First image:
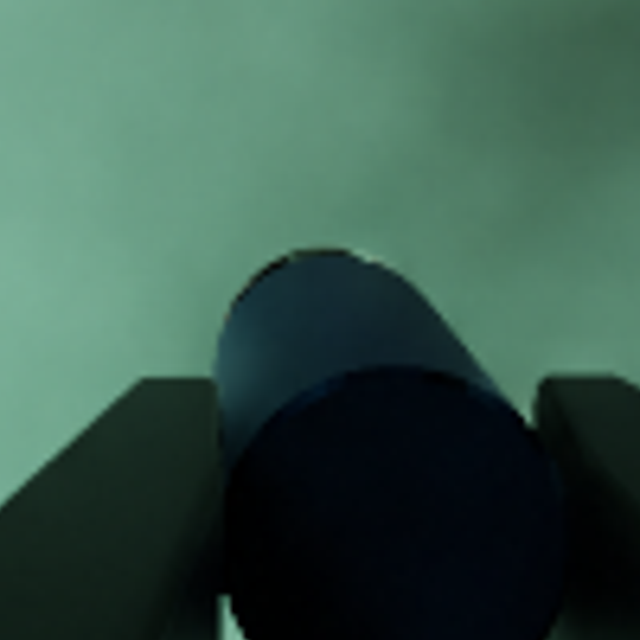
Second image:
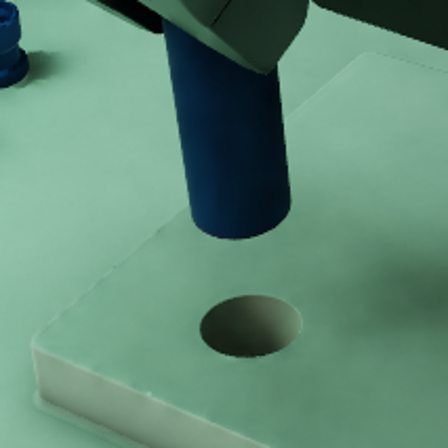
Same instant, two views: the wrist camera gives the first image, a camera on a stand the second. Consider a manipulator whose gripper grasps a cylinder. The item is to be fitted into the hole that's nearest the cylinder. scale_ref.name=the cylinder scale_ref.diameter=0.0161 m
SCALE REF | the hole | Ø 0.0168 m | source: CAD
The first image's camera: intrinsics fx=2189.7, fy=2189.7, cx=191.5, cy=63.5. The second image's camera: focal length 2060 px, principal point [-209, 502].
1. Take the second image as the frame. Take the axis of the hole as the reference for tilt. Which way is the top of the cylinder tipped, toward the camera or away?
toward
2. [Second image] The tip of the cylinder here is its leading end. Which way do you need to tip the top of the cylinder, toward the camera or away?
away
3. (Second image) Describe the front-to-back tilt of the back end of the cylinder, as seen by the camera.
Leaning toward the camera
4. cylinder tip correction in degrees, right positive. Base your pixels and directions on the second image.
-2
